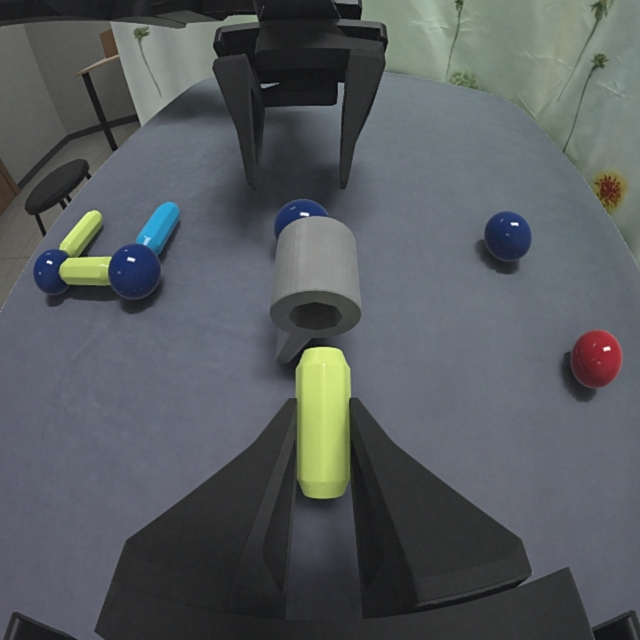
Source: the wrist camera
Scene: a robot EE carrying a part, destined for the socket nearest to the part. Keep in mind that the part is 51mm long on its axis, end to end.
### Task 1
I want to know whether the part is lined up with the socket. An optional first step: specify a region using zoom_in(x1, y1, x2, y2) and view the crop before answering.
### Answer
zoom_in(120, 220, 440, 540)
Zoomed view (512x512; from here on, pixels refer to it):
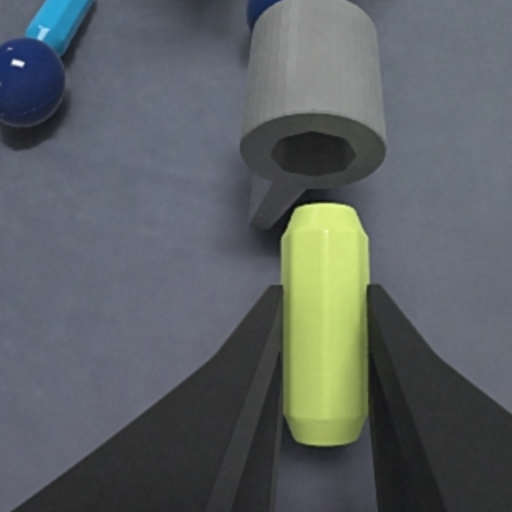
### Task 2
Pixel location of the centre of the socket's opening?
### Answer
(313, 155)
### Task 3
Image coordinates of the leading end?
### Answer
(324, 210)
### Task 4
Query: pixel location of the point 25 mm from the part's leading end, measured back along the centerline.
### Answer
(325, 321)
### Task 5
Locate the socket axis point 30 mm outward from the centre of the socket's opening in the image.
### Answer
(311, 281)
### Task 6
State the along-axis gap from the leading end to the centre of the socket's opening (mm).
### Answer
12
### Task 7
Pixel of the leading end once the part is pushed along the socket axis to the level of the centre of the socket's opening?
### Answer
(324, 163)
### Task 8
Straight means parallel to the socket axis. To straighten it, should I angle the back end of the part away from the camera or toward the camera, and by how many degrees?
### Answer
Toward the camera, 12 degrees
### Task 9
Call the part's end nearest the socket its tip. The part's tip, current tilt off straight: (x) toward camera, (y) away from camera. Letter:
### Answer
x
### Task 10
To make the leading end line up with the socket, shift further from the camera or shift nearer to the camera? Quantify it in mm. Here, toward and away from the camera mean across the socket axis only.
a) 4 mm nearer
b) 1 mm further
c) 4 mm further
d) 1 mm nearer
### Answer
a
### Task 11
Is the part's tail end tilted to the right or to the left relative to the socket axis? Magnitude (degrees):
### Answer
1 degree right
